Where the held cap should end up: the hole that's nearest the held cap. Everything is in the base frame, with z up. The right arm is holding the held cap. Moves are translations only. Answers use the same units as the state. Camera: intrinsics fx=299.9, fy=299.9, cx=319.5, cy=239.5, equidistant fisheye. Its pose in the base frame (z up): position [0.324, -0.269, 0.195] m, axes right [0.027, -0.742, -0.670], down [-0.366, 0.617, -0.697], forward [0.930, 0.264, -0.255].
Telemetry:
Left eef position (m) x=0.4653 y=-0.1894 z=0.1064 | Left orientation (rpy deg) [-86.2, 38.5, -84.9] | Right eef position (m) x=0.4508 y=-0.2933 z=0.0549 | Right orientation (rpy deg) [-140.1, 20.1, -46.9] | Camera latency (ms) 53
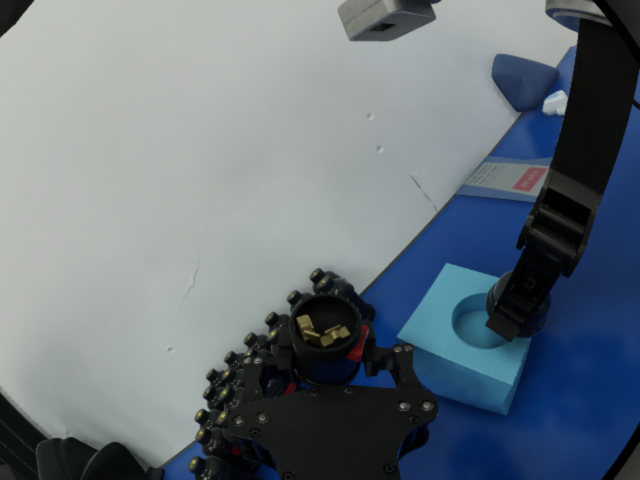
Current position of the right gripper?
x=0.4508 y=-0.2933 z=0.0549

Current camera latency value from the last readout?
53 ms
